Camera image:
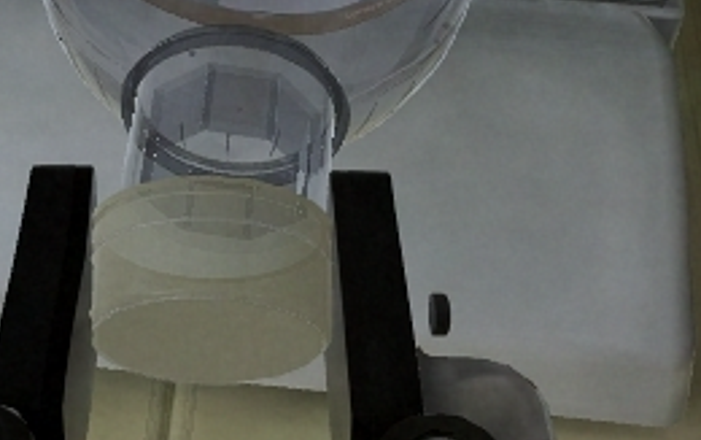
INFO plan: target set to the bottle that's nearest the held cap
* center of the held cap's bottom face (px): (210, 233)
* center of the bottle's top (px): (226, 183)
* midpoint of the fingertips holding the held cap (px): (210, 228)
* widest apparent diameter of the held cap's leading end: 247 px
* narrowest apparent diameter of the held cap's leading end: 107 px
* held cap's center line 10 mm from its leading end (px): (208, 316)
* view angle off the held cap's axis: 64°
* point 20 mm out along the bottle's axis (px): (210, 323)
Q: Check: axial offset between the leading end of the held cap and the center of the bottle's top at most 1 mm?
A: no
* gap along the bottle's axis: 11 mm
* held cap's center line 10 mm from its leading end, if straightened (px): (201, 306)
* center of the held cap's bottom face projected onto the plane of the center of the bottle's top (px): (219, 159)
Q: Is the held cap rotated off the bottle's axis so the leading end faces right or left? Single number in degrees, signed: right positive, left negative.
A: -5
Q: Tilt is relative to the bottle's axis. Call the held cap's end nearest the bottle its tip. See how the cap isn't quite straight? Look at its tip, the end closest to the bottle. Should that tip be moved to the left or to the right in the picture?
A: Right
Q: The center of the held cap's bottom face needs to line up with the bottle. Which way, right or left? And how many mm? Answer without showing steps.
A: right, 1 mm
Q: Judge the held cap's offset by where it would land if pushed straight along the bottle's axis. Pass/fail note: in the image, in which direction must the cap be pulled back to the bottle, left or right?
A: Right
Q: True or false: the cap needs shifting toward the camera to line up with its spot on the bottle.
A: False
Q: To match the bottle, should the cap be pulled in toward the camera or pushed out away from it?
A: Pushed out
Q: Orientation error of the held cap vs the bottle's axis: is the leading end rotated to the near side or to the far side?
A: near side
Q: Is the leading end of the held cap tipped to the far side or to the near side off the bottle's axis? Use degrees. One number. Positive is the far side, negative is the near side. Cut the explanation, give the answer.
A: -12
